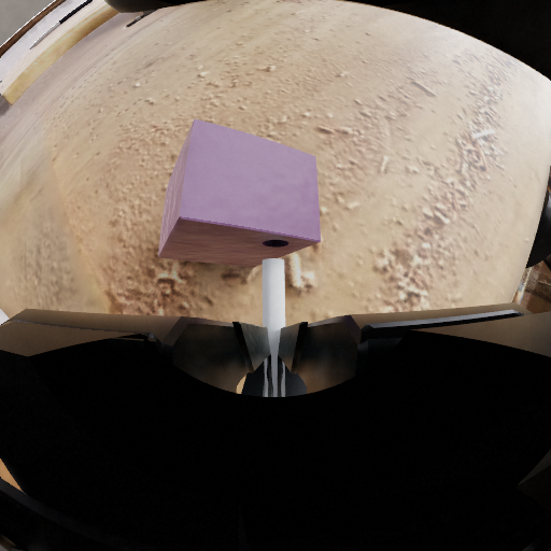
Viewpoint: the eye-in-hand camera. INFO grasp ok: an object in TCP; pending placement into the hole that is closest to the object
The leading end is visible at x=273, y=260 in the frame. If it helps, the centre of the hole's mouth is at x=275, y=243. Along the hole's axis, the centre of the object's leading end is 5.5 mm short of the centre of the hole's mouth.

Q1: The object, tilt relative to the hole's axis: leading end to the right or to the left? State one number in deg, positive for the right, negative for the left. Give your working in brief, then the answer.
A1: Leading end at x=273, y=260
30 mm back along its center line: x=274, y=346
If it were straight, that would be at x=273, y=346
The difference has a component of 1.3 px to the right
At about 2.91 px/mm, that's 1.3 / 2.91 = 0.4 mm
Its rear end leans asin(0.4 / 30) = 1° that way, so its leading end points to the left
=> -1

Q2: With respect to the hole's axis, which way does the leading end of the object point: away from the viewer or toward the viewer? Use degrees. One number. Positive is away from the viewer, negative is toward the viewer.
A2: 1

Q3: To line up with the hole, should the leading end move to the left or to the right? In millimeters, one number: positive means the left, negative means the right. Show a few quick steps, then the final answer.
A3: Leading end at x=273, y=260, hole at x=275, y=243
Gap along the axis ≈ 5.5 mm
Pushed straight in, it lands at x=273, y=245
Its miss has a component of 2.5 px to the left
Scale that way ≈ 2.83 px/mm
Offset = 2.5 / 2.83 = 0.9 mm
=> -0.9

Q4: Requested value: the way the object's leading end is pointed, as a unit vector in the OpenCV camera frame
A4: [-0.01, -0.98, 0.17]

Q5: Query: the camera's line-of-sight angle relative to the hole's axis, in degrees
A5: 74°

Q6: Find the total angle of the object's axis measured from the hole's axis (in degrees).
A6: 1°
